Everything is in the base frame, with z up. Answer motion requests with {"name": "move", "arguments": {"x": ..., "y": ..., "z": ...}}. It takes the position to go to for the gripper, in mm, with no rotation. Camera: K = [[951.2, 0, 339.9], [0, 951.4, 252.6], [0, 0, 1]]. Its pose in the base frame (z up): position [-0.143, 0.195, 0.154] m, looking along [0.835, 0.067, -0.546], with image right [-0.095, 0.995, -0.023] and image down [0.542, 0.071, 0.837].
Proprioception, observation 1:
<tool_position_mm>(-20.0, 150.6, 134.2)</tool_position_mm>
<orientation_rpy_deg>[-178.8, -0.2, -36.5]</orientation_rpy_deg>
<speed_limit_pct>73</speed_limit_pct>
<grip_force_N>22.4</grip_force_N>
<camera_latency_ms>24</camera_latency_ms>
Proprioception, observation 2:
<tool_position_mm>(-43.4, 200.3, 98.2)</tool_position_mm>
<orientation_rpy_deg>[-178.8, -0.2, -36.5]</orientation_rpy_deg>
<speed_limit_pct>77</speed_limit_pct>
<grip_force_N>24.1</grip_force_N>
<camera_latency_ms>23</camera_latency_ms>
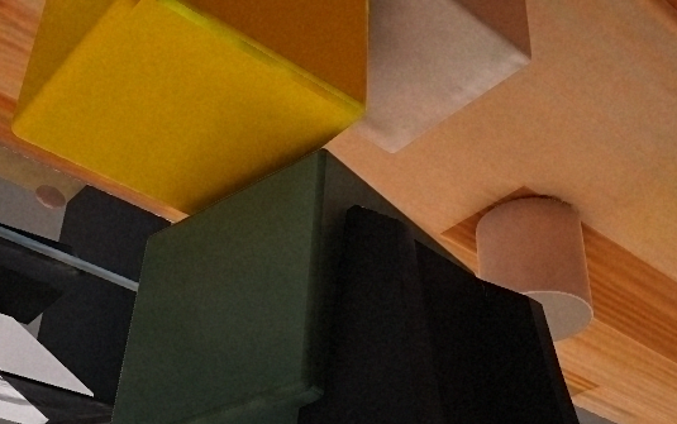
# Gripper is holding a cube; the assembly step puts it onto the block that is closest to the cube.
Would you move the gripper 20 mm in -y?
{"name": "move", "arguments": {"x": -43.4, "y": 180.3, "z": 98.2}}
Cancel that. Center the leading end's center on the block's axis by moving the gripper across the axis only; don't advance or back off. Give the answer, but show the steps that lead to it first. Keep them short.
Now at (-43.4, 200.3, 98.2)
Move by (-0.4, 8.8, 0.0)
x: -43.4 - 0.4 = -43.8
y: 200.3 + 8.8 = 209.1
z: 98.2 + 0.0 = 98.2
So: {"name": "move", "arguments": {"x": -43.8, "y": 209.1, "z": 98.2}}
